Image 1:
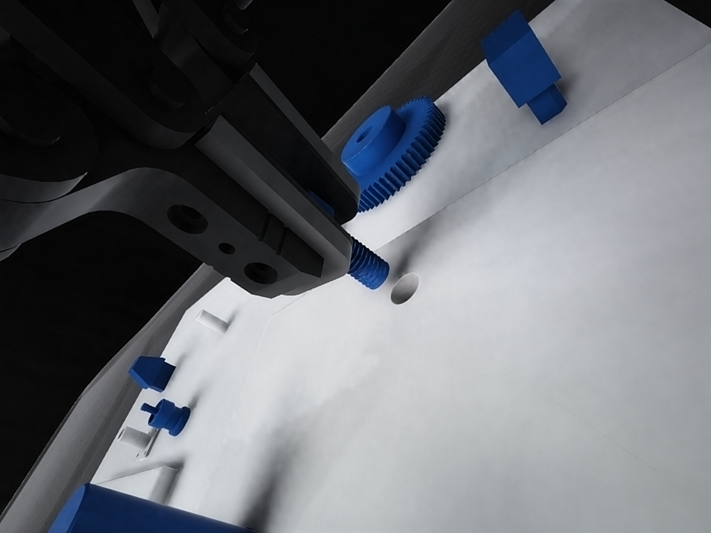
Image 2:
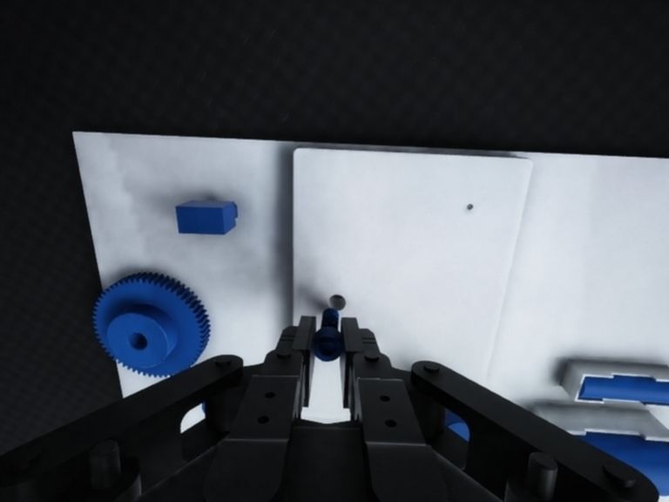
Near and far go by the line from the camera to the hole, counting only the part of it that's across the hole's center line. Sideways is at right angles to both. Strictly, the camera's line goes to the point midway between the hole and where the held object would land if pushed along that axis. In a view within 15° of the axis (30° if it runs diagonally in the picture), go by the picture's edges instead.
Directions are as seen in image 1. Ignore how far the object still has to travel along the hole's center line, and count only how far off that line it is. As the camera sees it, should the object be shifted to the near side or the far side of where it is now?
the near side
